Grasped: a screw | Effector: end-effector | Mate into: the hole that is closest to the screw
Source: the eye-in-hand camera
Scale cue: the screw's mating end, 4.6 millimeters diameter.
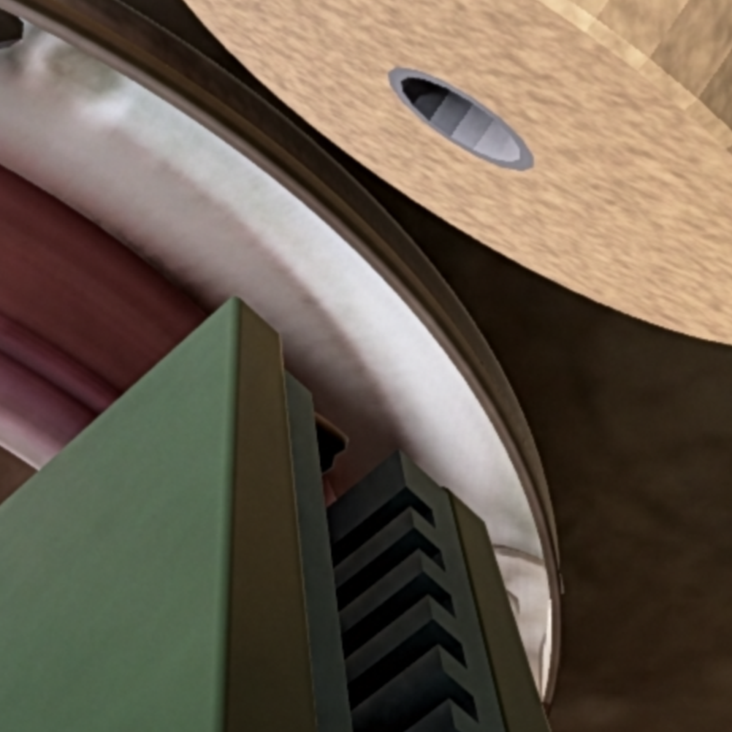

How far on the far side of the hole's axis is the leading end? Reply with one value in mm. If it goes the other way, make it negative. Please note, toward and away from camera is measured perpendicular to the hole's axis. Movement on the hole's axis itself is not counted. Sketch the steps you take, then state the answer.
Leading end at [317, 416], hole at [460, 119]
Gap along the axis ≈ 17.7 mm
Pushed straight in, it lands at [495, 157]
Its miss has a component of 12.4 px farther from the camera
Scale that way ≈ 5.08 px/mm
Offset = 12.4 / 5.08 = 2.4 mm
So: 2.4

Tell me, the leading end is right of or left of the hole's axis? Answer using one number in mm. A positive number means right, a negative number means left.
2.8

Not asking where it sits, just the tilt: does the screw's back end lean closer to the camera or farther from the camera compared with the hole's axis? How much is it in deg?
farther, 2°
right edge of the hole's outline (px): [519, 159]
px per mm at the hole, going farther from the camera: 5.2
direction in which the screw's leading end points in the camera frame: [0.59, -0.81, 0.03]
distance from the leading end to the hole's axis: 3.7 mm
